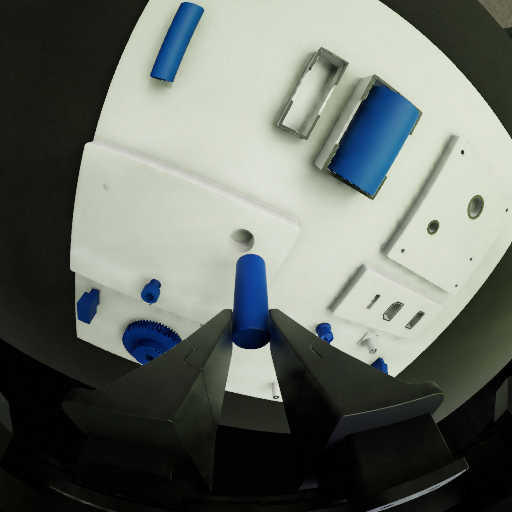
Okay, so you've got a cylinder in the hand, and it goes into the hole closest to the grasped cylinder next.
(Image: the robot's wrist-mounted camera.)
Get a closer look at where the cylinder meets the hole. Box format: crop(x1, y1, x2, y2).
crop(160, 200, 330, 370)
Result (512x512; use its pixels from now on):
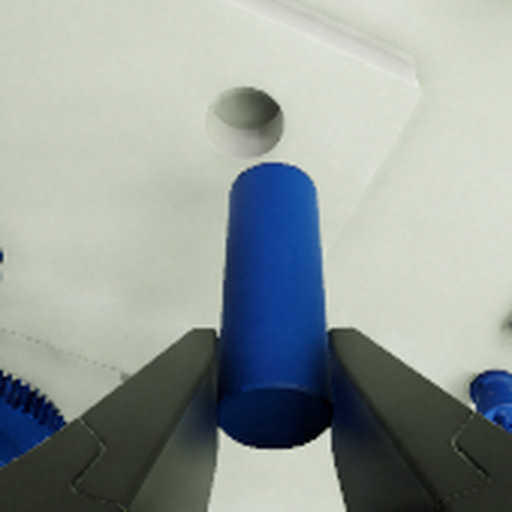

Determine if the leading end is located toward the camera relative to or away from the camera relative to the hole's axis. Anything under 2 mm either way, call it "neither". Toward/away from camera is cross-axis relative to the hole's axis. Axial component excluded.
neither

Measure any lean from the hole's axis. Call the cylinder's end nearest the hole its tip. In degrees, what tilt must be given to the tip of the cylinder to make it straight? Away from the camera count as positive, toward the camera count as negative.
+6.4°

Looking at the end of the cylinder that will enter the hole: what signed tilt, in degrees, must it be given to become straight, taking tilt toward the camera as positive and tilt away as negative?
-6.4°
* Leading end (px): (273, 196)
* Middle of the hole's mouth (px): (244, 124)
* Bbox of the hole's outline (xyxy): [204, 87, 284, 158]
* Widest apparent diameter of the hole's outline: 80 px
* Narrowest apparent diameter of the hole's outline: 71 px
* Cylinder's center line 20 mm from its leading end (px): (273, 272)
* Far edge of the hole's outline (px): (243, 159)
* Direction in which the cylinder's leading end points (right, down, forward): [-0.02, -0.59, 0.81]
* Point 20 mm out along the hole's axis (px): (240, 171)
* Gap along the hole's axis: 0.0263 m
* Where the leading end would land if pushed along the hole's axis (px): (273, 130)
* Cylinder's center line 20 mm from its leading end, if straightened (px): (273, 262)
